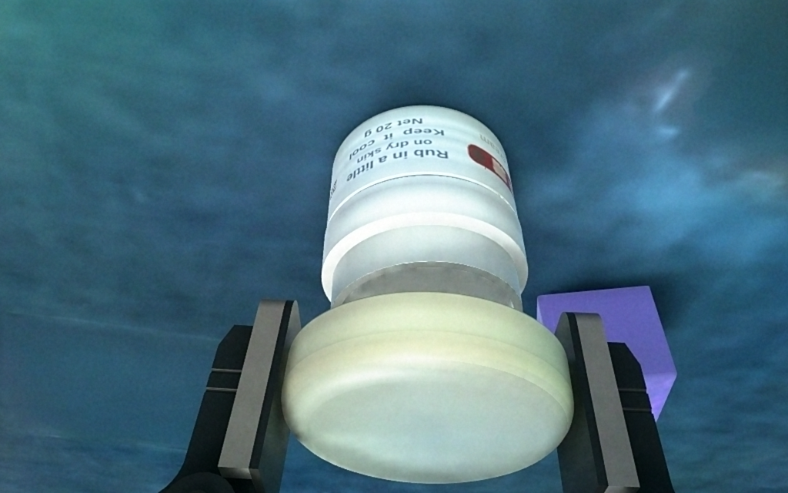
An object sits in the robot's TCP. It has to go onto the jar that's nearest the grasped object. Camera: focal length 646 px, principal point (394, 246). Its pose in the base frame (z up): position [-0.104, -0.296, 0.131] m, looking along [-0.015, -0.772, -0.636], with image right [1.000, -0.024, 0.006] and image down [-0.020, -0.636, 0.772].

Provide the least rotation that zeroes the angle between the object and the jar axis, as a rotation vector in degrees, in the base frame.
[1, 3, 0]
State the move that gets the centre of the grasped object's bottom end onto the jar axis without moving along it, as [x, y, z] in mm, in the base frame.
[0.8, -9.4, 0.0]
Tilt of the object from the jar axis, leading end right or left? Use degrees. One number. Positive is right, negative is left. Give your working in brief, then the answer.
Leading end at (426, 371)
10 mm back along its center line: (425, 417)
If it were straight, that would be at (428, 417)
The difference has a component of 2.9 px left
At about 5.25 px/mm, that's 2.9 / 5.25 = 0.6 mm
Its rear end leans asin(0.6 / 10) = 3° that way, so its leading end points right
Answer: 3
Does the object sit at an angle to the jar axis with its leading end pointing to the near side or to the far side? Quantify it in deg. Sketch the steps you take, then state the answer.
If it were straight, the object would be seen about 61° from end-on
It's seen about 61° from end-on
Its rear end leans 61 - 61 = 0°
Answer: 0°
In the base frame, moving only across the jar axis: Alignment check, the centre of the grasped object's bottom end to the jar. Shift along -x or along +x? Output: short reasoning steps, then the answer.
Move right ≈ 0.4 mm, along [1.00, 0.04, 0.00]
Move to the far side ≈ 9.4 mm, along [0.04, -1.00, 0.00]
x: 0.4 × 1.0 + 9.4 × 0.04 = 0.8 mm
Answer: +x
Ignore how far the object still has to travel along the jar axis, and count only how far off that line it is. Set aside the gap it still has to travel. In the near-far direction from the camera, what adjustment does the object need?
Move it farther from the camera.
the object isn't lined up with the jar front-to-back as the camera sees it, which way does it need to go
back, away from the camera
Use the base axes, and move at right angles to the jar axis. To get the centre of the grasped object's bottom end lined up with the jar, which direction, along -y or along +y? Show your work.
Move right ≈ 0.4 mm, along [1.00, 0.04, 0.00]
Move to the far side ≈ 9.4 mm, along [0.04, -1.00, 0.00]
y: 0.4 × 0.04 + 9.4 × -1.0 = -9.4 mm
Answer: -y
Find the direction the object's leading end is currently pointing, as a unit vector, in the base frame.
[0.05, -0.01, -1.00]
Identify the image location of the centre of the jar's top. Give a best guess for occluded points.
(426, 320)
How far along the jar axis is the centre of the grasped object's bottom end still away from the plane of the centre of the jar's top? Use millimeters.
18.0 mm
